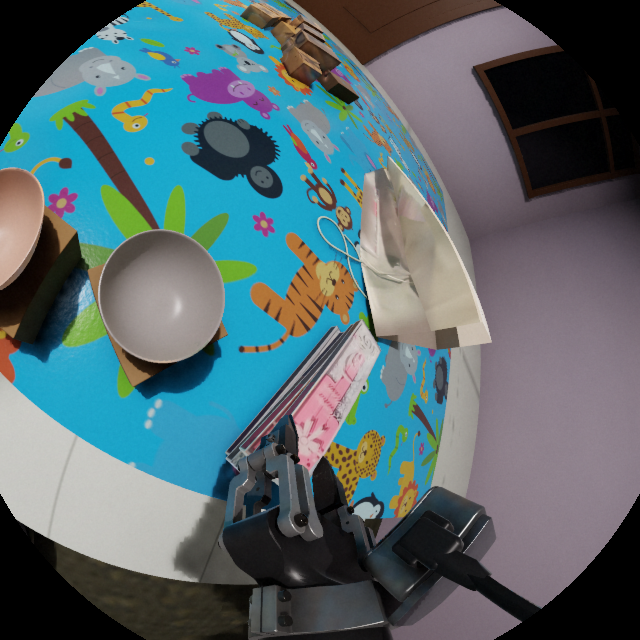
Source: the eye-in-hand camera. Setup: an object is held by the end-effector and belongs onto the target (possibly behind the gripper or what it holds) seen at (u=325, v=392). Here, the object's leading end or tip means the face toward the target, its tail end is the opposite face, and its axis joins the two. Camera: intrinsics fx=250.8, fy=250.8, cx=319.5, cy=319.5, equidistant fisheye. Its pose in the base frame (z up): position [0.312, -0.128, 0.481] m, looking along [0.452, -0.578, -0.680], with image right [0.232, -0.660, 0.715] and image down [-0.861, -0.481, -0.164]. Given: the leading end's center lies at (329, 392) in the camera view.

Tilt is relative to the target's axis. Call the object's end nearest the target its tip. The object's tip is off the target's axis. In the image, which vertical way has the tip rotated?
Down

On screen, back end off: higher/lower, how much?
Higher, 9.8°

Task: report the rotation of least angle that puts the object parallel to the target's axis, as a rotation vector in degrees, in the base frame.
[3, -9, 0]

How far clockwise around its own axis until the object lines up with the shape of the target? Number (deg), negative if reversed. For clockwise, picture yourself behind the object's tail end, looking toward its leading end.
-0.6

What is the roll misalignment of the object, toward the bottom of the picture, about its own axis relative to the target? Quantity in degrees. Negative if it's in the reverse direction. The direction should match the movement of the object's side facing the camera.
-0.6

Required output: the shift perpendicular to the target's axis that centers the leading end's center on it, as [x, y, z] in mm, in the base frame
[2.2, -9.7, 0.0]

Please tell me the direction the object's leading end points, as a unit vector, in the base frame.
[-0.16, -0.06, -0.99]

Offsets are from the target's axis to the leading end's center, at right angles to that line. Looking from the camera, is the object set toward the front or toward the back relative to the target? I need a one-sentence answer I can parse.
It is set toward the front.

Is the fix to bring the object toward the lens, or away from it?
Away from the lens, 9.9 mm.

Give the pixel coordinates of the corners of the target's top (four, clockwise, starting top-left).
(358, 322), (373, 353), (277, 484), (244, 451)

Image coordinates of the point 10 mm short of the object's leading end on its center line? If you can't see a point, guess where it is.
(337, 390)

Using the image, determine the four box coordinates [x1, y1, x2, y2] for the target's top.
[244, 322, 373, 484]

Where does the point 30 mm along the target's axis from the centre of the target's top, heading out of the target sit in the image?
(347, 393)

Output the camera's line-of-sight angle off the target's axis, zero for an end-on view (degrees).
46.9

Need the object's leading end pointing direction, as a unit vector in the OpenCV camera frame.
[-0.70, 0.33, 0.63]

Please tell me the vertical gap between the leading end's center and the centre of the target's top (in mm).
15.1

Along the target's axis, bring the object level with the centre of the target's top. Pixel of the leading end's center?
(318, 391)

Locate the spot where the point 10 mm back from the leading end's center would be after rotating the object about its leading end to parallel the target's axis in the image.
(337, 392)
